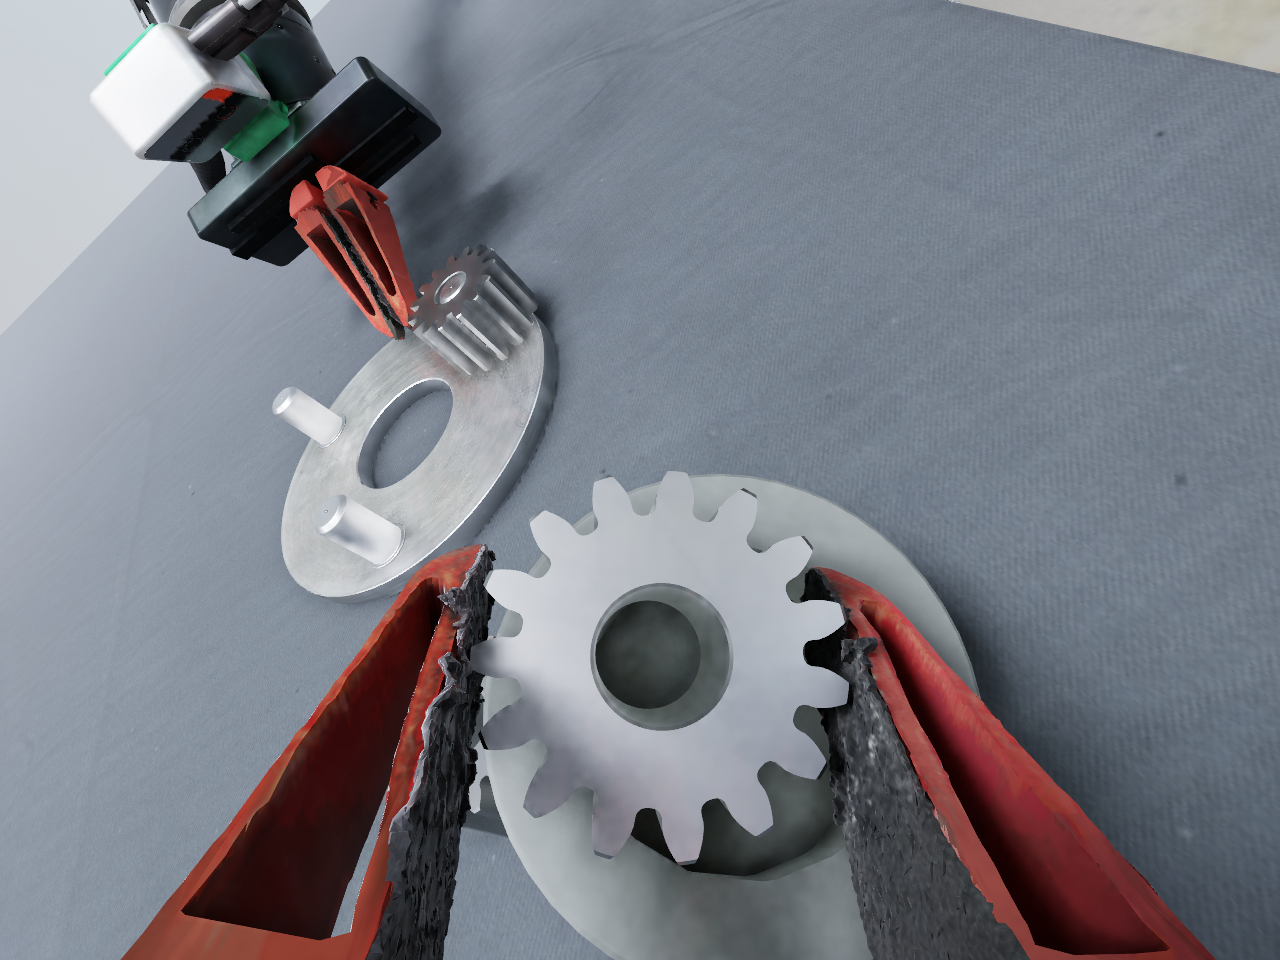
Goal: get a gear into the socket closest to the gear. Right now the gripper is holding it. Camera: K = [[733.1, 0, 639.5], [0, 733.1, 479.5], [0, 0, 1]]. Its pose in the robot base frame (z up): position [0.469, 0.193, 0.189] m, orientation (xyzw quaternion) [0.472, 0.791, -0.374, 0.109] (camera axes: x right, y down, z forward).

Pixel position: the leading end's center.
(647, 653)
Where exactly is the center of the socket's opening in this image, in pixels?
(736, 696)
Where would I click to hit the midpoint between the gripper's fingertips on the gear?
(649, 600)
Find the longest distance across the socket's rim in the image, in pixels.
343 px
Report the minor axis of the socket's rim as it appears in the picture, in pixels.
315 px
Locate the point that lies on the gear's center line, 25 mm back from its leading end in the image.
(662, 655)
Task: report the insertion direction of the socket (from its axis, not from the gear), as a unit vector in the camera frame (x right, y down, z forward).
[-0.05, 0.44, 0.90]
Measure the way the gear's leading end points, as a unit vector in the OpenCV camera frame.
[-0.05, 0.22, 0.97]
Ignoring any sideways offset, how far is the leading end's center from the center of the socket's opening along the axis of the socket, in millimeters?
Hard to tell when looking along the axis: probably 0 to 8 mm. A side view would settle it.
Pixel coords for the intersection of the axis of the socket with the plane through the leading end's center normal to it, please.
(743, 689)
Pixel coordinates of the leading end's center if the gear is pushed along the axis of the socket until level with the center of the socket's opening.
(645, 662)
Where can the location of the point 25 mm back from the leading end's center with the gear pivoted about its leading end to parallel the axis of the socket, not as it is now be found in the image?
(660, 603)
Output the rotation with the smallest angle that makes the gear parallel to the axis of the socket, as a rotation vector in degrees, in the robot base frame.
[7, -8, 7]
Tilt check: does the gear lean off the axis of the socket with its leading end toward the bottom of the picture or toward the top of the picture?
Up
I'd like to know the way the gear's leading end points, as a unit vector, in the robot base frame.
[0.04, -0.65, -0.76]
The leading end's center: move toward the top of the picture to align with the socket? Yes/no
No
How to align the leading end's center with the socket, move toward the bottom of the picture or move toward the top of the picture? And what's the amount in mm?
Down, 4.9 mm
